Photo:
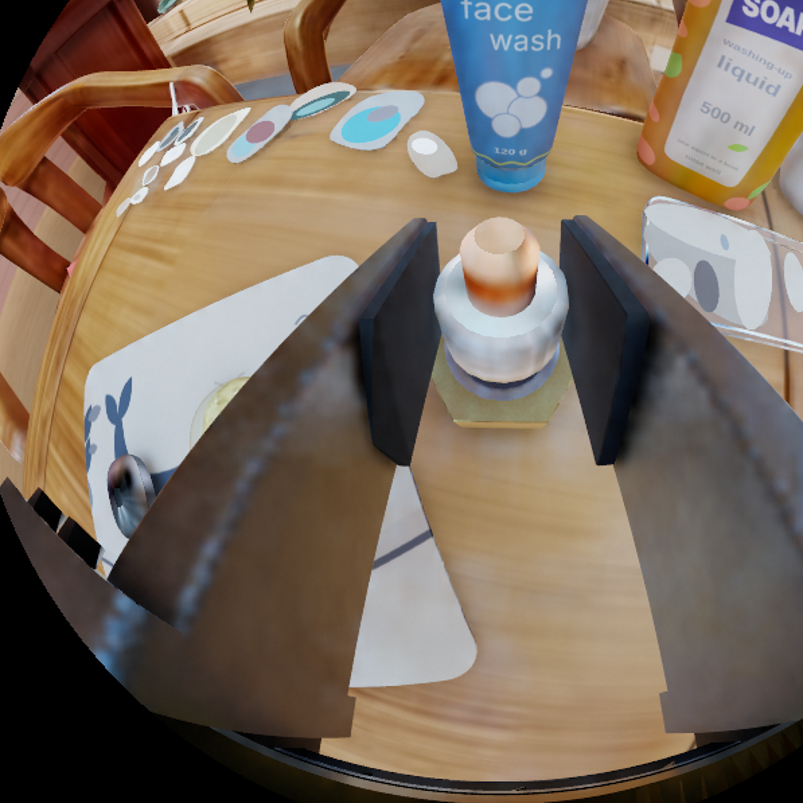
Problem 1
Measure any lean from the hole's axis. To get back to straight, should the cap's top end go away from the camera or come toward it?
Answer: Toward

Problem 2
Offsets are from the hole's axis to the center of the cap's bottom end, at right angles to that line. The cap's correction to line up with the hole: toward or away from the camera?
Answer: Away

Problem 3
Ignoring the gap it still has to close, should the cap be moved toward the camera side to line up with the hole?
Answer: No
